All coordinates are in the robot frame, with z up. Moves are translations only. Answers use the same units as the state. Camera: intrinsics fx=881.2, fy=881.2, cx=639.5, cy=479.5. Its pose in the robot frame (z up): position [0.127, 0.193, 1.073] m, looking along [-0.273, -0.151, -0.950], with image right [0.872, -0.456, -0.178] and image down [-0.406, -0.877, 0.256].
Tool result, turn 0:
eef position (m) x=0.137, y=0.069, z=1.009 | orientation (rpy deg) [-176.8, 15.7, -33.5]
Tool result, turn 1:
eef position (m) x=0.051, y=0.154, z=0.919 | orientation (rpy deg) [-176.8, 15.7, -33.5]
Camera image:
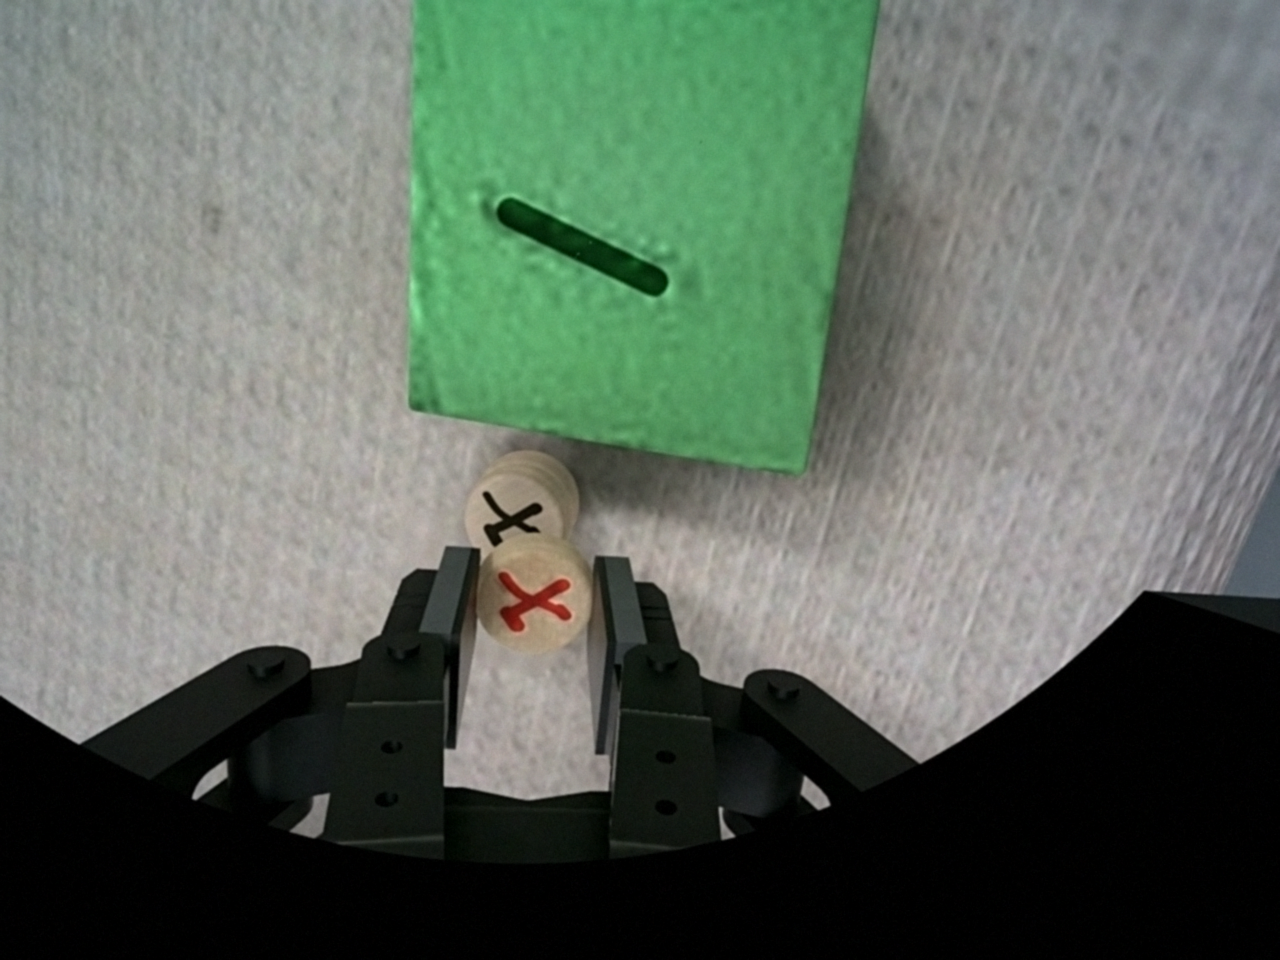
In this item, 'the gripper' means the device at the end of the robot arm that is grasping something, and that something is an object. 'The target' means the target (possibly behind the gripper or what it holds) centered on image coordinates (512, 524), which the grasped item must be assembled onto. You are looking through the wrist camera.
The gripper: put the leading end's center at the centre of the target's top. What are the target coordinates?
x=0.046, y=0.165, z=0.905

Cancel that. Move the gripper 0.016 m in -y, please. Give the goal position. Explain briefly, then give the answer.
Now at x=0.051, y=0.154, z=0.919
Move by x=0.000, y=-0.016, z=0.000
x: 0.051 + 0.000 = 0.051
y: 0.154 - 0.016 = 0.138
z: 0.919 + 0.000 = 0.919
So: x=0.051, y=0.138, z=0.919
